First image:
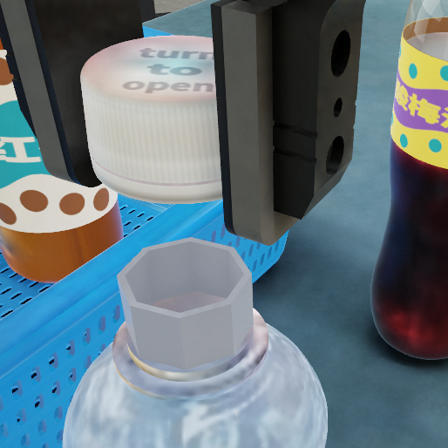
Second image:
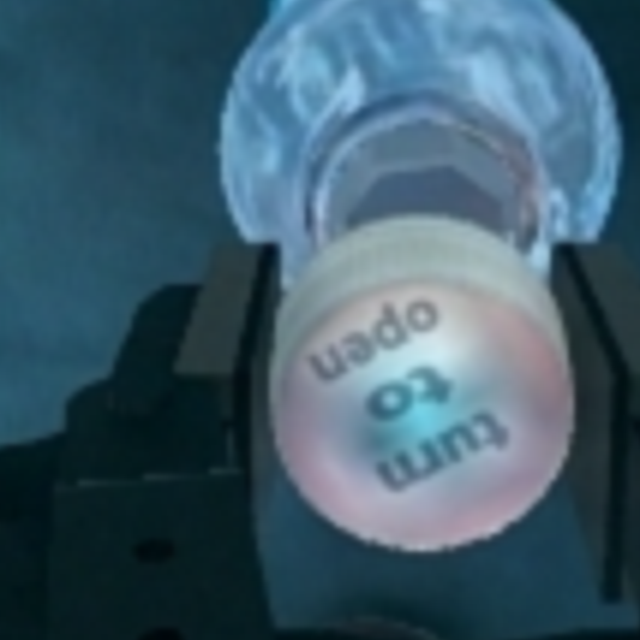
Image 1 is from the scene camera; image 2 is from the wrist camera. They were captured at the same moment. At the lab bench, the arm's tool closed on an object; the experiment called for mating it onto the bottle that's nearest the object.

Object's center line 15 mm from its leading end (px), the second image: (422, 411)
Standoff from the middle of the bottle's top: 25.2 mm
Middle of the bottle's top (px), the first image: (185, 274)
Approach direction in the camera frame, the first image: [-0.10, 0.78, 0.62]
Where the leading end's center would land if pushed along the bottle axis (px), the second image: (413, 266)
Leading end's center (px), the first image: (188, 158)
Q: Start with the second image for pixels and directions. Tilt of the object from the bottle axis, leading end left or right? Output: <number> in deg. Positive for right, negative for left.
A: -1
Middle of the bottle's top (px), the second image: (426, 250)
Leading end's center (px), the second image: (417, 350)
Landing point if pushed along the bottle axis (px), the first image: (198, 271)
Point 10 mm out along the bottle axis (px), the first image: (180, 232)
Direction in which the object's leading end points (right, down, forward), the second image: [0.00, -0.23, 0.97]
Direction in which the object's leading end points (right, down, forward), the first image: [-0.08, 0.78, 0.62]
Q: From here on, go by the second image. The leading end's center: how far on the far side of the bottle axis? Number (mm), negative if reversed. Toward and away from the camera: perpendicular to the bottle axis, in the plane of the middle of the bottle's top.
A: 2.1
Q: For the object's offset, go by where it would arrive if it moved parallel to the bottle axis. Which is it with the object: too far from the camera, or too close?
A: Too far from the camera, 2.1 mm.
